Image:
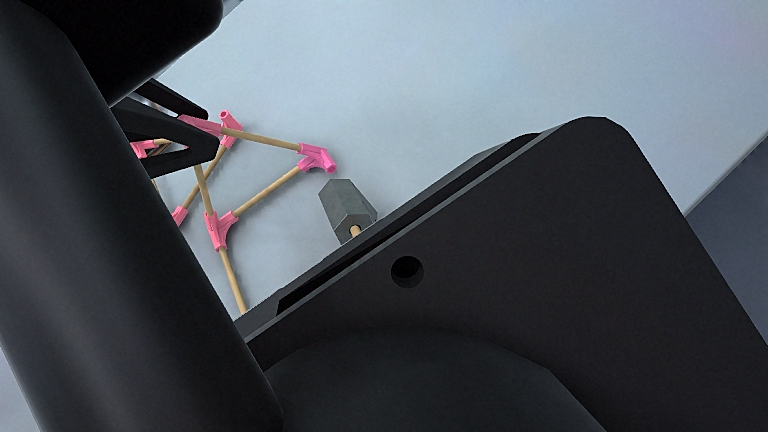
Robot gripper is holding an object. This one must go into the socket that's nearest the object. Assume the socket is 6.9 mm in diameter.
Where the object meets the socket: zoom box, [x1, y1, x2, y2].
[310, 190, 410, 290]
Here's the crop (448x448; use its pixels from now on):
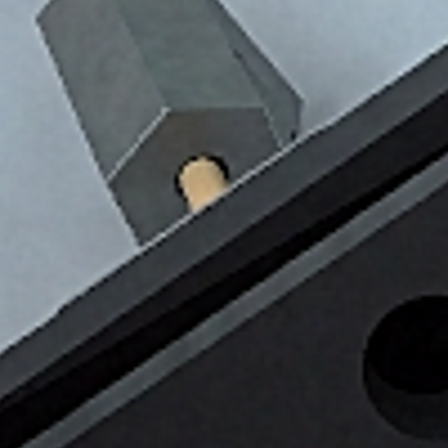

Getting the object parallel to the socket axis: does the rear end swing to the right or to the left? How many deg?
Can't tell exactly from this view: probably between 5° left and 34° right. I'd look again from closer, or from another side.

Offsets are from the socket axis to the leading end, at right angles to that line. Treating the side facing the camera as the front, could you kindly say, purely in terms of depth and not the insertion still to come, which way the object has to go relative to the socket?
Toward the back

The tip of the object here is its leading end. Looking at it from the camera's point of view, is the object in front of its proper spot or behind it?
front

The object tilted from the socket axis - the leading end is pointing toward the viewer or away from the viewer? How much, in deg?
Can't tell exactly from this view: somewhere between 0° and 38° away. A closer look or another angle would help.

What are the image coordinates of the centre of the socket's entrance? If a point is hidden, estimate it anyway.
(202, 179)

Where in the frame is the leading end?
(199, 175)

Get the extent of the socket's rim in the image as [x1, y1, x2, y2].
[174, 155, 229, 202]

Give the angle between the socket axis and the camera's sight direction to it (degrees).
41°

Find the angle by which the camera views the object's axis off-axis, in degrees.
35°

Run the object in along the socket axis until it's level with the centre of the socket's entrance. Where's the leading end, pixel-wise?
(193, 162)

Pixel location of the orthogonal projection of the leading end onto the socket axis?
(208, 191)

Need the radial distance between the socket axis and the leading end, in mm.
2.9 mm

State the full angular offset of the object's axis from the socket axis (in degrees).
6°
